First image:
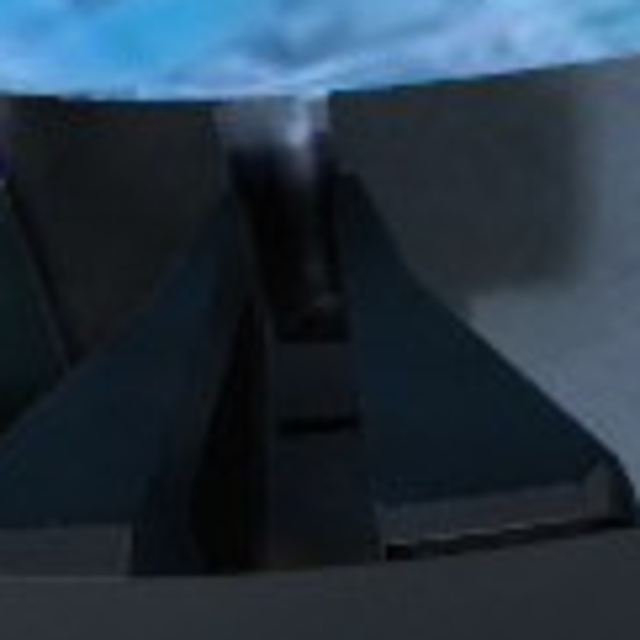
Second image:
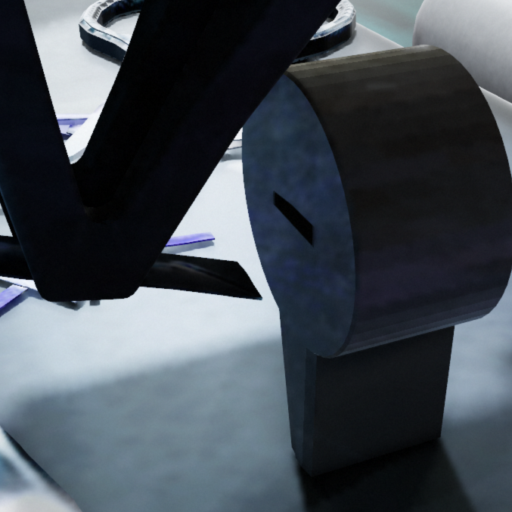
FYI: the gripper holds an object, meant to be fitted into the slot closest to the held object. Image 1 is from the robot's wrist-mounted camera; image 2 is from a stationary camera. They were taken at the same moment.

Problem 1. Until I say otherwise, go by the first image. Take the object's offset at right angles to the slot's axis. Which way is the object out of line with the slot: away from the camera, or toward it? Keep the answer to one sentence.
It is out of line away from the camera.
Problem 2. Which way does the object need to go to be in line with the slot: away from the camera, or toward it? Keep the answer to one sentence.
It needs to go toward the camera.
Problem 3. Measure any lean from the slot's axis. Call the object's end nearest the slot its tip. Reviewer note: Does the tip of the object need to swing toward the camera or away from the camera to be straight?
The tip needs to swing 20° toward the camera.
